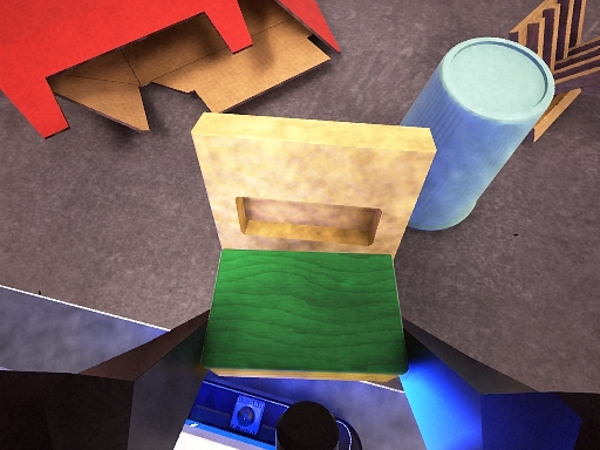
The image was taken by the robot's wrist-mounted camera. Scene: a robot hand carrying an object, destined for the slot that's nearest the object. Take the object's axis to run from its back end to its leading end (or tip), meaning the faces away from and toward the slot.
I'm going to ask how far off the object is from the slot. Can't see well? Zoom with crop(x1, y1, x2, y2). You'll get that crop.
crop(150, 170, 430, 450)
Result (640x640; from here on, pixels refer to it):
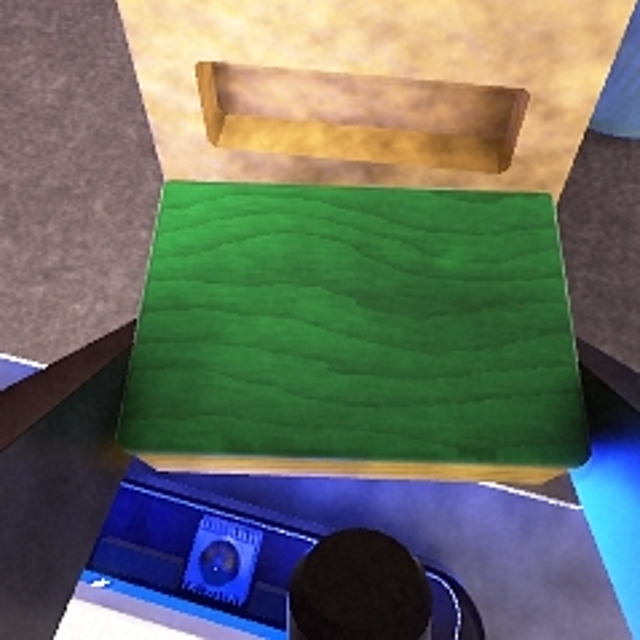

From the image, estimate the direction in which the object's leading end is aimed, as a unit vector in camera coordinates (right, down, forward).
[0.03, -0.84, 0.54]

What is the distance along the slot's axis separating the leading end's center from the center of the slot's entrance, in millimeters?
29.6 mm

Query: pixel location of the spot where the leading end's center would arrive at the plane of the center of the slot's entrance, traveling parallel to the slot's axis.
(368, 107)

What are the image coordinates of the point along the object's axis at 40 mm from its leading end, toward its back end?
(351, 429)

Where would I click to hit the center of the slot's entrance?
(358, 120)

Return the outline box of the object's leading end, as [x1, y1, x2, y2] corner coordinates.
[162, 175, 554, 246]

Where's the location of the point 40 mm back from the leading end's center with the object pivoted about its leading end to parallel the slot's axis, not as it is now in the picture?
(332, 415)

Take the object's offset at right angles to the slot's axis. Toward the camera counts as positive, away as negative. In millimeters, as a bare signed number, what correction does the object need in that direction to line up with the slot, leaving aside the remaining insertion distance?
-4.5

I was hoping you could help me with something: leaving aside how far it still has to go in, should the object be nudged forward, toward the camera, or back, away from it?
back

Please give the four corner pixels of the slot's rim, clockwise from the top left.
(192, 59), (532, 89), (507, 174), (208, 146)

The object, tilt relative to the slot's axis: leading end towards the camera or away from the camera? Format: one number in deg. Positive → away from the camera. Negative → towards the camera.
-10

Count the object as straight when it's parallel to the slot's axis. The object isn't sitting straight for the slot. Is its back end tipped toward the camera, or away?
Away

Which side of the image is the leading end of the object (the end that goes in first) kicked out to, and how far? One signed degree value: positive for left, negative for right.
5°

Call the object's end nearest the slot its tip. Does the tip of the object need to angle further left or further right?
Further right

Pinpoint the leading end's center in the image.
(356, 213)

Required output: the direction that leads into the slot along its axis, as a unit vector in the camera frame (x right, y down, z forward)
[0.11, -0.73, 0.68]

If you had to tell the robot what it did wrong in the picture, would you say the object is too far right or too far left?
I'd say it's too far right.

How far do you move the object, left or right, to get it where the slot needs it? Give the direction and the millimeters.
2.1 mm left
